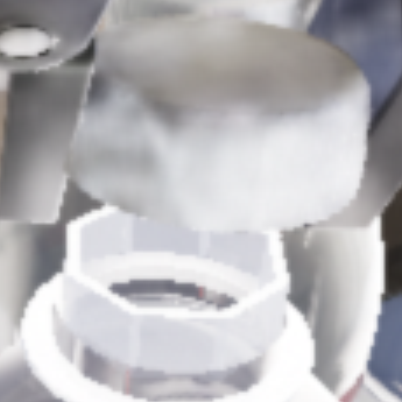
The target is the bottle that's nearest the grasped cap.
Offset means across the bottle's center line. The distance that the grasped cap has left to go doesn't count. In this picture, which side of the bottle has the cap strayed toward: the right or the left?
It has strayed toward the right.

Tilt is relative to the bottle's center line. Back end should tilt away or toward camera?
toward

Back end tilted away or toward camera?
away
